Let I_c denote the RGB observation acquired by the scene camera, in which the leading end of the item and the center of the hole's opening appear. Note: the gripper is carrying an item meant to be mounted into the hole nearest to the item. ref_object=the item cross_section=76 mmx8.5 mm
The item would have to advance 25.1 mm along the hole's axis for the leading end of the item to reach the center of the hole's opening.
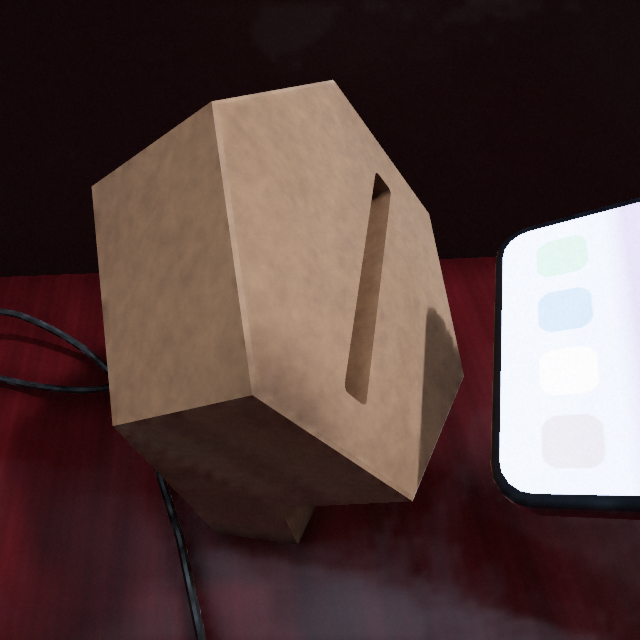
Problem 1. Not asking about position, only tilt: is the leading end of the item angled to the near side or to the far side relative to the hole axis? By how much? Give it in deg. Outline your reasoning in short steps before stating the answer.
Leading end at (497, 356)
20 mm back along its center line: (583, 345)
If it were straight, that would be at (581, 339)
The difference has a component of 0.3 px to the near side
At about 0.88 px/mm, that's 0.3 / 0.88 = 0.3 mm
Its back end leans asin(0.3 / 20) = 1° that way, so its leading end points to the far side
=> Far side, 1 deg
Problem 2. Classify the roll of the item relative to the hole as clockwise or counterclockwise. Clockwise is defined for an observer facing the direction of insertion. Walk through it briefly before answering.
Across its leading end, its midline runs from (494, 490) to (499, 254)
Matched to the hole, that would run from (493, 488) to (500, 256)
So it's rolled about 2° counterclockwise
=> Counterclockwise
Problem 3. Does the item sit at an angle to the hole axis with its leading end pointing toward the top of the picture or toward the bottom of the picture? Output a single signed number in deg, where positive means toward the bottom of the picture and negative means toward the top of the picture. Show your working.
Leading end at (497, 356)
20 mm back along its center line: (583, 345)
If it were straight, that would be at (581, 339)
The difference has a component of 5.9 px toward the bottom of the picture
At about 4.34 px/mm, that's 5.9 / 4.34 = 1.4 mm
Its back end leans asin(1.4 / 20) = 4° that way, so its leading end points toward the top of the picture
=> -4
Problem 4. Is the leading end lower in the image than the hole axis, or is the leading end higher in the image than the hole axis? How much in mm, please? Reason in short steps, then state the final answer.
Leading end at (497, 356), hole at (371, 273)
Gap along the axis ≈ 25.1 mm
Pushed straight in, it lands at (409, 374)
Its miss has a component of 108.0 px toward the bottom of the picture
Scale that way ≈ 3.6 px/mm
Offset = 108.0 / 3.6 = 30.0 mm
=> Lower, 30.0 mm
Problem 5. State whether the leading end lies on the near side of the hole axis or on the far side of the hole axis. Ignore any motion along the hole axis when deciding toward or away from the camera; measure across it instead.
Far side
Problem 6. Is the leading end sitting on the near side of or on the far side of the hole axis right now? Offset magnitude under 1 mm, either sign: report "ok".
Far side
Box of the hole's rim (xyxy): [343, 170, 391, 407]
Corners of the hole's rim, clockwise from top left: (375, 170), (391, 190), (365, 407), (343, 389)
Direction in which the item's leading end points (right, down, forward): [-0.79, 0.17, 0.58]
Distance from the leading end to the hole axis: 30.6 mm
